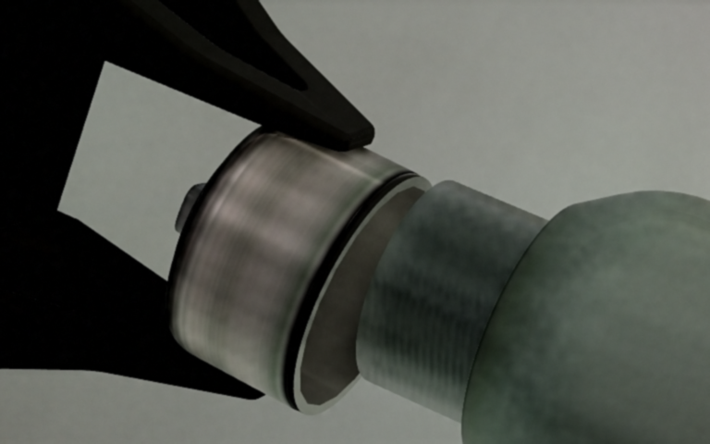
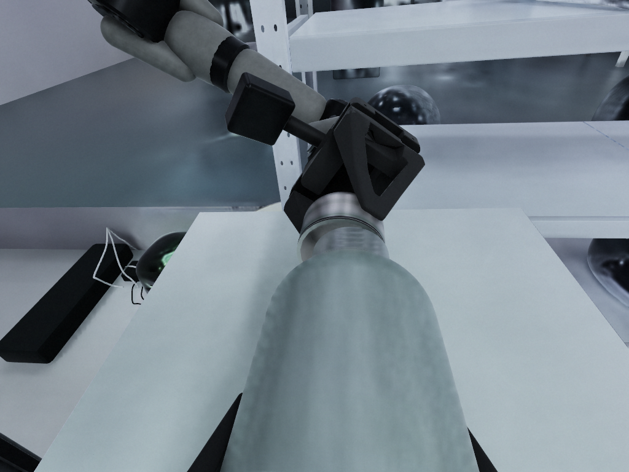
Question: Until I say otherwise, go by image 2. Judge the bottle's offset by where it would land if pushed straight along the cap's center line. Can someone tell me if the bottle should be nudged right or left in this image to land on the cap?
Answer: It should be nudged left.

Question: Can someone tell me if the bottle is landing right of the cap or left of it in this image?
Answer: It's landing right of it.

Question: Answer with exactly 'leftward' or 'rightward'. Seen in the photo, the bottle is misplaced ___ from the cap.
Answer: rightward

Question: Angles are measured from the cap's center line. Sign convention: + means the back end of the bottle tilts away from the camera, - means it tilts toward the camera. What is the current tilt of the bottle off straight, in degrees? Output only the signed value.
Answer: -4

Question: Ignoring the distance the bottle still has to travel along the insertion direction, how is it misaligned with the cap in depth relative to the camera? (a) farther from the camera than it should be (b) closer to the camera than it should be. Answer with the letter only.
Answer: b

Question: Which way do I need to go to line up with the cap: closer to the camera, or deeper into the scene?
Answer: Deeper into the scene.

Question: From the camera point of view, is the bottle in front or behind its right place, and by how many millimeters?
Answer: In front, 3.8 mm
